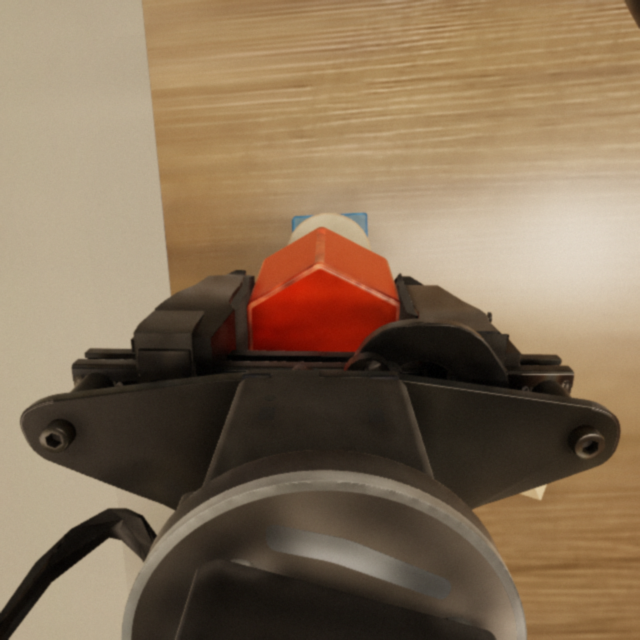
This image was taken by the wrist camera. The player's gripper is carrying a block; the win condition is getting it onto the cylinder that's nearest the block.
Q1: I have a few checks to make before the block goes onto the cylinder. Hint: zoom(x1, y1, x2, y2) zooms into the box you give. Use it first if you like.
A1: zoom(200, 180, 470, 450)
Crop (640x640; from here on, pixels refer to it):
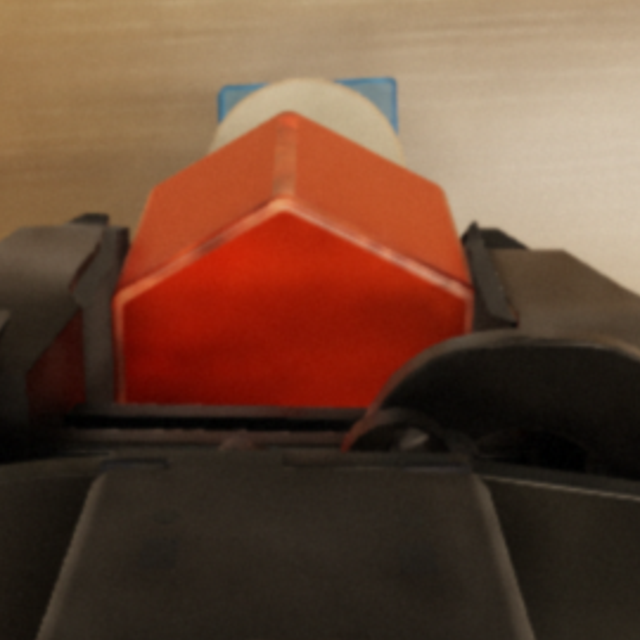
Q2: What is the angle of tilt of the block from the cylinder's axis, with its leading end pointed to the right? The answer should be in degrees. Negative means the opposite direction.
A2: -2
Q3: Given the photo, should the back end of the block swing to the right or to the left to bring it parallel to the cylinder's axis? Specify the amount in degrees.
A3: left, 2 degrees
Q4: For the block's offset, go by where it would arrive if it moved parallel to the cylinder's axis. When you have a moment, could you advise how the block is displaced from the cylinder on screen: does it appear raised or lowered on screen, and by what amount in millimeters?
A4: Lowered, 10.4 mm
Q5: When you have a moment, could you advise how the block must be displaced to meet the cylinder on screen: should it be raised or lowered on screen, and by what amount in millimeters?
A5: Raised, 10.4 mm
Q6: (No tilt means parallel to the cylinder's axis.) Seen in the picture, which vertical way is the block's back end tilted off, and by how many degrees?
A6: Down, 13°
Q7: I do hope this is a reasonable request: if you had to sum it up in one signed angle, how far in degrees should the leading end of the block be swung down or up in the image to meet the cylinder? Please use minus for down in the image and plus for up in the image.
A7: -13°
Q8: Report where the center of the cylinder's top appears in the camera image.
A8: (304, 182)
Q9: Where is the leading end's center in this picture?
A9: (295, 267)
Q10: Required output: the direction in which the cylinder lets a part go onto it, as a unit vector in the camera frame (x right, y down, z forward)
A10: [0.07, -0.15, 0.99]
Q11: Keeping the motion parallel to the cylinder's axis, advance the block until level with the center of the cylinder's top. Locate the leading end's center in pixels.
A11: (302, 255)
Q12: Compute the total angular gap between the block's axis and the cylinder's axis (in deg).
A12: 13 degrees
